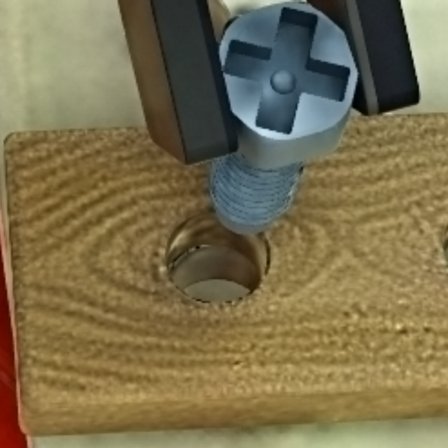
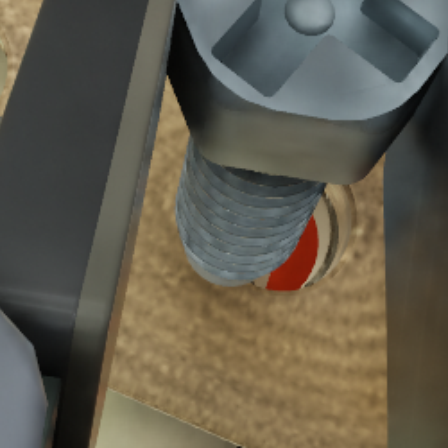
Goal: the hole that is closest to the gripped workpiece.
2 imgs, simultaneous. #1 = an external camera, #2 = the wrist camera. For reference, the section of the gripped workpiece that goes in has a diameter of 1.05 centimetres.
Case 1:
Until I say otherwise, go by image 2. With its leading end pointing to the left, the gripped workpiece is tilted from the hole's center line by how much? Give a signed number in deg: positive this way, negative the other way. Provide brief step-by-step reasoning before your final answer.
Leading end at (229, 242)
30 mm back along its center line: (271, 121)
If it were straight, that would be at (254, 191)
The difference has a component of 16.8 px to the right
At about 13.9 px/mm, that's 16.8 / 13.9 = 1.2 mm
Its upper end leans asin(1.2 / 30) = 2° that way, so its leading end points to the left
Final answer: +2
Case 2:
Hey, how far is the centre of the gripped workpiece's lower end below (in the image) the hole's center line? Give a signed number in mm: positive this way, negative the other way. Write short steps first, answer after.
Leading end at (229, 242), hole at (283, 218)
Gap along the axis ≈ 4.6 mm
Pushed straight in, it lands at (226, 248)
Its miss has a component of 30.5 px toward the bottom of the picture
Scale that way ≈ 10.83 px/mm
Offset = 30.5 / 10.83 = 2.8 mm
Final answer: +2.8
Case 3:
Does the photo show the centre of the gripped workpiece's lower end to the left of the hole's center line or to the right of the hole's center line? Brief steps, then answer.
Leading end at (229, 242), hole at (283, 218)
Gap along the axis ≈ 4.6 mm
Pushed straight in, it lands at (226, 248)
Its miss has a component of 57.0 px to the left
Scale that way ≈ 10.54 px/mm
Offset = 57.0 / 10.54 = 5.4 mm
Final answer: Left
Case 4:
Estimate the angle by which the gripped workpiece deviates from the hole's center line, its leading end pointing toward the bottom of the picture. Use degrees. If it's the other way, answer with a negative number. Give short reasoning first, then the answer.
Leading end at (229, 242)
30 mm back along its center line: (271, 121)
If it were straight, that would be at (254, 191)
The difference has a component of 71.7 px toward the top of the picture
At about 14.0 px/mm, that's 71.7 / 14.0 = 5.1 mm
Its upper end leans asin(5.1 / 30) = 10° that way, so its leading end points toward the bottom of the picture
Final answer: +10
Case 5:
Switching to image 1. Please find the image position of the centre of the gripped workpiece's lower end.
(245, 205)
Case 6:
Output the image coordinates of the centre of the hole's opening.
(216, 255)
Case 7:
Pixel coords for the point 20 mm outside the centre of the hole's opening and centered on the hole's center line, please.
(223, 182)
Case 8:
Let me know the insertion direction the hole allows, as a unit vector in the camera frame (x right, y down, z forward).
[-0.02, 0.41, 0.91]
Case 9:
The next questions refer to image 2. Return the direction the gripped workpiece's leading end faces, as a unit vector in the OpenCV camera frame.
[-0.15, 0.52, 0.84]
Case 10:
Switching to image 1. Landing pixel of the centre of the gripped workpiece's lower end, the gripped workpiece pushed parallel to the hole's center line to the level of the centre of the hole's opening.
(243, 222)
